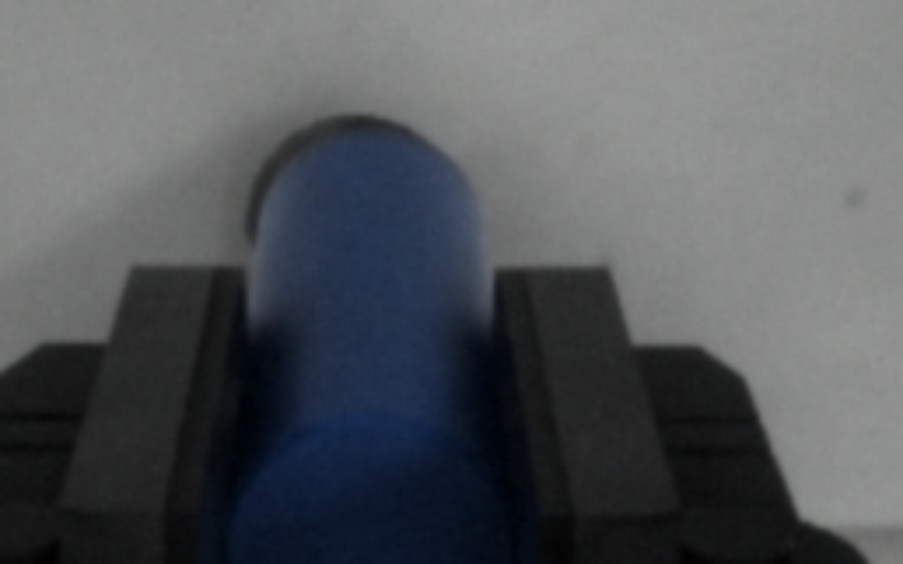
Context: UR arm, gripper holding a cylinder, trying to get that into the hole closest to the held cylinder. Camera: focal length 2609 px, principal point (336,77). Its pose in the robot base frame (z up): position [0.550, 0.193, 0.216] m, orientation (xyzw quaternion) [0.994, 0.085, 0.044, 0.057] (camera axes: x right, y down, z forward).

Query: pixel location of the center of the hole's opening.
(355,224)
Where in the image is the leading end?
(371,232)
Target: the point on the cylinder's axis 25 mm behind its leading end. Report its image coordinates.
(370,370)
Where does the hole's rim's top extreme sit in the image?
(355,114)
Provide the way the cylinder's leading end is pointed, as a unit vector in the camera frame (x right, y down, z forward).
[0.01, -0.28, 0.96]
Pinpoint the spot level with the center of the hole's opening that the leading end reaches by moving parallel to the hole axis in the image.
(354,199)
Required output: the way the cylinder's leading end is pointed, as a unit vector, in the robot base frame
[0.06, 0.18, -0.98]
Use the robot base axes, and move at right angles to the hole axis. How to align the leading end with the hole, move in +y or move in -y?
-y
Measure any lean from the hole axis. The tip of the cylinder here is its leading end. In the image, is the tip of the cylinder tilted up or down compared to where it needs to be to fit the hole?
up
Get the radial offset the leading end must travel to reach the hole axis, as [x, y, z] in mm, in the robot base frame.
[0.4, -1.9, 0.0]
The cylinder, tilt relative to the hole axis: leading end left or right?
right
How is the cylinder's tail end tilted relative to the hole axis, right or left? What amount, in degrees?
5 deg left
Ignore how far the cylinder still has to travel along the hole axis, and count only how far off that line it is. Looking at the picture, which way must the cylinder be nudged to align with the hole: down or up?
Down
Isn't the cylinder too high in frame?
Yes
